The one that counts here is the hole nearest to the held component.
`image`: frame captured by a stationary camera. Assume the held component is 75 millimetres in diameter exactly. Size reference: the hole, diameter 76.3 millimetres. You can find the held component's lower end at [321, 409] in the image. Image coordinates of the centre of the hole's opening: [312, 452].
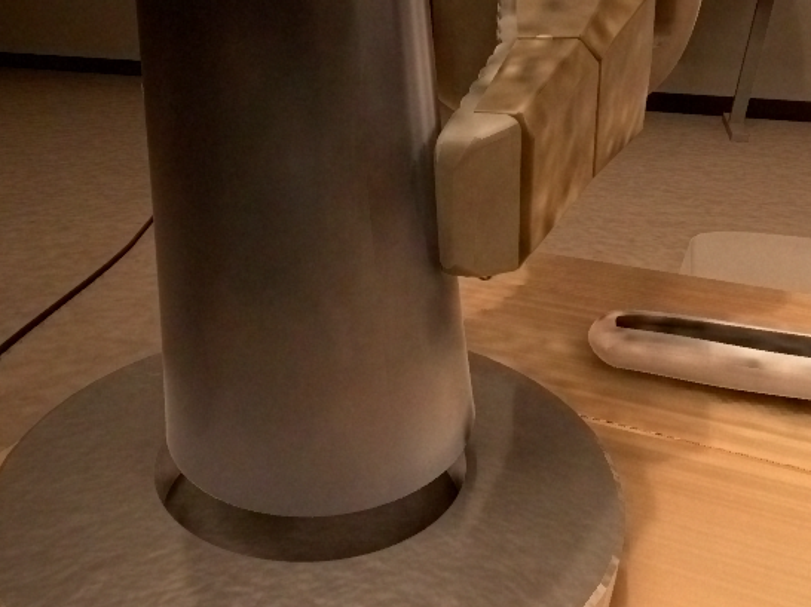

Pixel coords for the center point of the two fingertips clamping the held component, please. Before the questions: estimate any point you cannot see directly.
[291, 186]
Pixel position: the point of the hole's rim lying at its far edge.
[311, 377]
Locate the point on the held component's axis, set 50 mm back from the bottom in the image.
[304, 217]
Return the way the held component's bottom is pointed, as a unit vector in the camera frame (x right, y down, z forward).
[0.03, 0.85, 0.53]
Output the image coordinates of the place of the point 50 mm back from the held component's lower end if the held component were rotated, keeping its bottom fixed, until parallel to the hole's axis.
[318, 210]
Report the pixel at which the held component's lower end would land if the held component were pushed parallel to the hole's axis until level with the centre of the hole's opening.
[322, 444]
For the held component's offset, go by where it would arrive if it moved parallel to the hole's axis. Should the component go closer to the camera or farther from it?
Closer
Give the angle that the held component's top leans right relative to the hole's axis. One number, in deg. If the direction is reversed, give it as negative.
-3
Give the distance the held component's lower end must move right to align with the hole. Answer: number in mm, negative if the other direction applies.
-2.5
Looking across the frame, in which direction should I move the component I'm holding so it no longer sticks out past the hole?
To the left.
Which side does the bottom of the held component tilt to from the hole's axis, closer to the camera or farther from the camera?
Farther
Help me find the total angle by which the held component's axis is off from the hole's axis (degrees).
5 degrees
